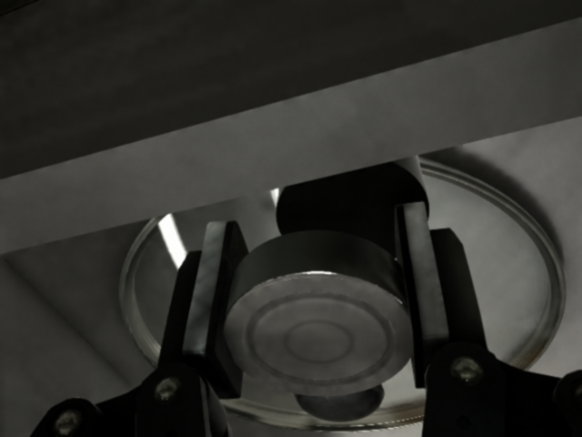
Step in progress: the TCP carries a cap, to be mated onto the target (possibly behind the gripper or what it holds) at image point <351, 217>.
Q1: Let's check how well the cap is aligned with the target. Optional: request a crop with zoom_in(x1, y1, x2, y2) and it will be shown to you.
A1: zoom_in(130, 90, 470, 430)
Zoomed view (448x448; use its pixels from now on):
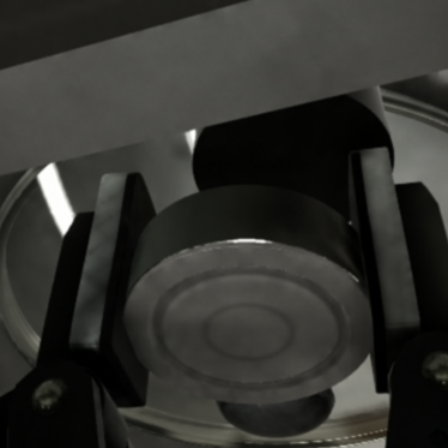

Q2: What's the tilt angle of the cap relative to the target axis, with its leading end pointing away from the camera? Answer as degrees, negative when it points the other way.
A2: +2

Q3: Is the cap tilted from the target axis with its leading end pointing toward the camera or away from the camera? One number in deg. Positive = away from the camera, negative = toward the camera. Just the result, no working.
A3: +2
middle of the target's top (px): (291, 168)
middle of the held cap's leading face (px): (249, 272)
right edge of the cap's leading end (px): (367, 271)
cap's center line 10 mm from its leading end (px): (248, 319)
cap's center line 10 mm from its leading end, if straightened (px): (249, 320)
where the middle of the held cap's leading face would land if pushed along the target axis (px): (249, 170)
